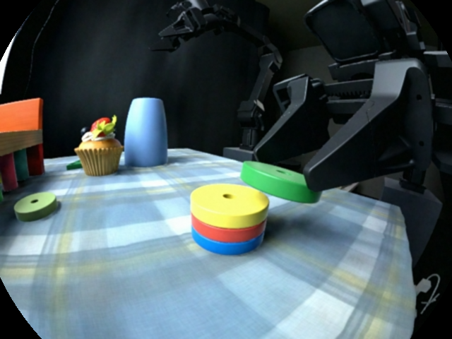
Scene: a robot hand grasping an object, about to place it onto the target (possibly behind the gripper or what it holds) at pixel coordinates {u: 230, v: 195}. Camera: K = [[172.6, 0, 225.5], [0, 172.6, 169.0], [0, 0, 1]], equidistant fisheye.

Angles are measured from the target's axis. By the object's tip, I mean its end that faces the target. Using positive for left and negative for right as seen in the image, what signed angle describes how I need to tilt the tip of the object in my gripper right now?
-9°
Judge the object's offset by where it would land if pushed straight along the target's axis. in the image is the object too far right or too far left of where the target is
too far right
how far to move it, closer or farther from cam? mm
farther, 2.1 mm
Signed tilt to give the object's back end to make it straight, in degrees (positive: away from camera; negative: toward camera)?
-4°
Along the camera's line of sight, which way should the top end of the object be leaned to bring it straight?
Toward the camera
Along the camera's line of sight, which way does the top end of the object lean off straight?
Away from the camera
